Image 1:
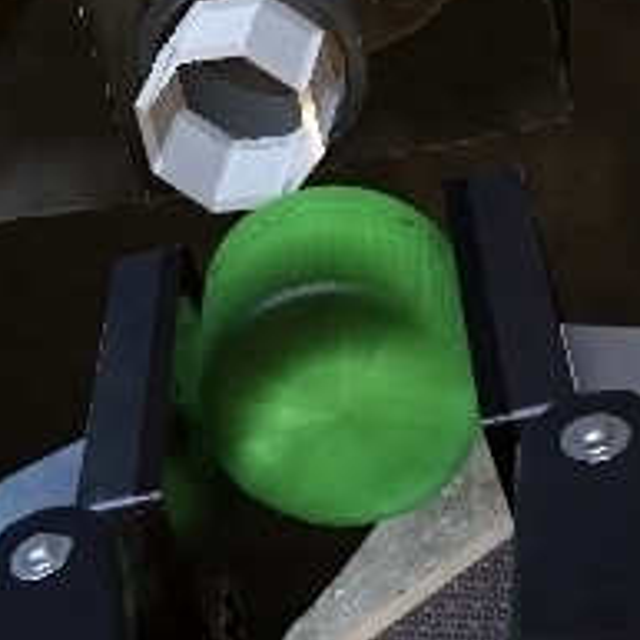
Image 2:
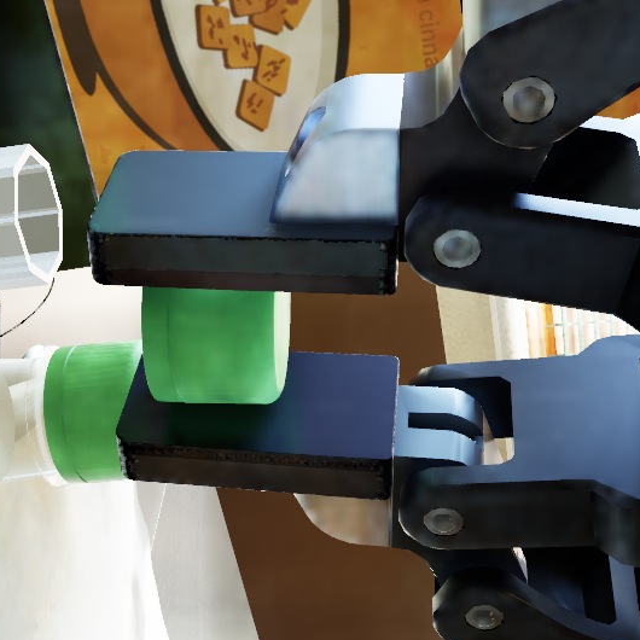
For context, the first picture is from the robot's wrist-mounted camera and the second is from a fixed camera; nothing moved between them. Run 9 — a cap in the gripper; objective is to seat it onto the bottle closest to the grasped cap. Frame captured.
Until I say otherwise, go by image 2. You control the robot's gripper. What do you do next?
Swing the cap's back end 7.4° toward the top of the picture and 3.3° toward the viewer, pivoting on its leading end. Move the cap 15 mm toward the top of the picture and 4 mm away from the viewer. Then push it straight on.
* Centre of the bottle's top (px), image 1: (228, 129)
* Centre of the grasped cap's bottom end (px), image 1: (336, 303)
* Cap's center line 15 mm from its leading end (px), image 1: (340, 399)
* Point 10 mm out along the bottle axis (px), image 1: (210, 176)
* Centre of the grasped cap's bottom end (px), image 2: (160, 308)
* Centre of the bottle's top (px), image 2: (39, 214)
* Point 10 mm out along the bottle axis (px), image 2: (104, 205)
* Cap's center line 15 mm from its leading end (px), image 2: (268, 310)
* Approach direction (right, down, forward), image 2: [-0.96, 0.11, 0.26]
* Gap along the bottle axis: 18 mm
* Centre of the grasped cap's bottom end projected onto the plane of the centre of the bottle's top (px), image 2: (42, 321)
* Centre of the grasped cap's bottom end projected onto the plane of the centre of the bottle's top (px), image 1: (357, 208)
